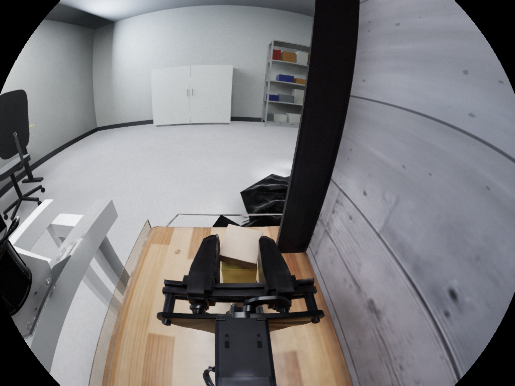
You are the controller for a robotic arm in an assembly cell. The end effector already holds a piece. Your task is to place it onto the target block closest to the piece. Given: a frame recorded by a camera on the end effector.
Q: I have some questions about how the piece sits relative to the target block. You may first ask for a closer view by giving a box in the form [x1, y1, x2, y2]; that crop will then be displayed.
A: [180, 200, 280, 300]
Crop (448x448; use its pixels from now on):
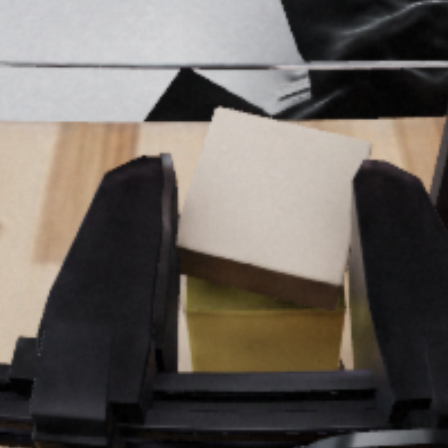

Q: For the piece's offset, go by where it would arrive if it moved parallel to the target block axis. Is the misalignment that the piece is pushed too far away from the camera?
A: Yes

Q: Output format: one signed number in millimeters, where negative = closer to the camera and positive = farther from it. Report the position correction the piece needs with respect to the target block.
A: -2.3

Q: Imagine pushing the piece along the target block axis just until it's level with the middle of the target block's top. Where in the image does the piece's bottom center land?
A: x=272, y=243

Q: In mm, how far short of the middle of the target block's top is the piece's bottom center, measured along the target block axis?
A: 5.5 mm

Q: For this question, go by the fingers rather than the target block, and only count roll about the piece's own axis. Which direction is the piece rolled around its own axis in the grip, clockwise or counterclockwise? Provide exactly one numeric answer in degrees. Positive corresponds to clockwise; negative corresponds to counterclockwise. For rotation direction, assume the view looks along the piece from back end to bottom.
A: +14

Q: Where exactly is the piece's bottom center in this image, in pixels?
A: x=273, y=224

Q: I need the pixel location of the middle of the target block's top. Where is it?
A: x=264, y=251

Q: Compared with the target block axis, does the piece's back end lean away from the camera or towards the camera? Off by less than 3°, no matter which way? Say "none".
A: Towards

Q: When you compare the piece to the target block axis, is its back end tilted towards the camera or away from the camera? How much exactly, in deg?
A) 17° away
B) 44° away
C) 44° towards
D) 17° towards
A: D

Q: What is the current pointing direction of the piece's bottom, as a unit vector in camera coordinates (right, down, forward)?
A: [-0.10, 0.66, 0.74]

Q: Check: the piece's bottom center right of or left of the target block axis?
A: Right

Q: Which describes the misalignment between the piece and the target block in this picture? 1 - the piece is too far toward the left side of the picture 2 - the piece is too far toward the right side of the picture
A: 2

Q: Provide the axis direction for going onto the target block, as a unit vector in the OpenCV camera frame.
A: [-0.07, 0.85, 0.52]

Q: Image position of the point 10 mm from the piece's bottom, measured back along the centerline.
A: x=274, y=201

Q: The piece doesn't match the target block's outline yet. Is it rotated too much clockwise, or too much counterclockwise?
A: It's rotated too much clockwise.

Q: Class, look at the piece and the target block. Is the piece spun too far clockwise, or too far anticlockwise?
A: clockwise
